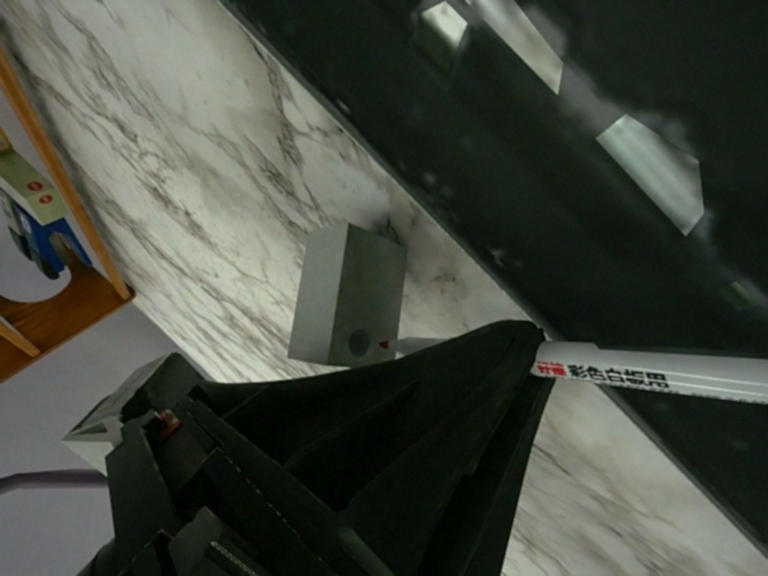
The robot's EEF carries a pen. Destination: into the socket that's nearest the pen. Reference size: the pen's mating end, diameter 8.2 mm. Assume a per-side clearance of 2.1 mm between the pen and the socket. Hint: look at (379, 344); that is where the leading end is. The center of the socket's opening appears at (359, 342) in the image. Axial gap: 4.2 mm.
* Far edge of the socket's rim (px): (369, 344)
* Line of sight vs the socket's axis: 42°
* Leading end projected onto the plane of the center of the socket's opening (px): (372, 343)
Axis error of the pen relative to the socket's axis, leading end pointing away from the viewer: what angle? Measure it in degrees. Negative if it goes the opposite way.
0
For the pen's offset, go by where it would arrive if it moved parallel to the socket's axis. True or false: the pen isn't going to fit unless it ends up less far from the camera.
True
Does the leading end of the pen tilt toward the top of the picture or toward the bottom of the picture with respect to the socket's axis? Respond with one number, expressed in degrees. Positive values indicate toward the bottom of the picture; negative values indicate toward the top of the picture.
1
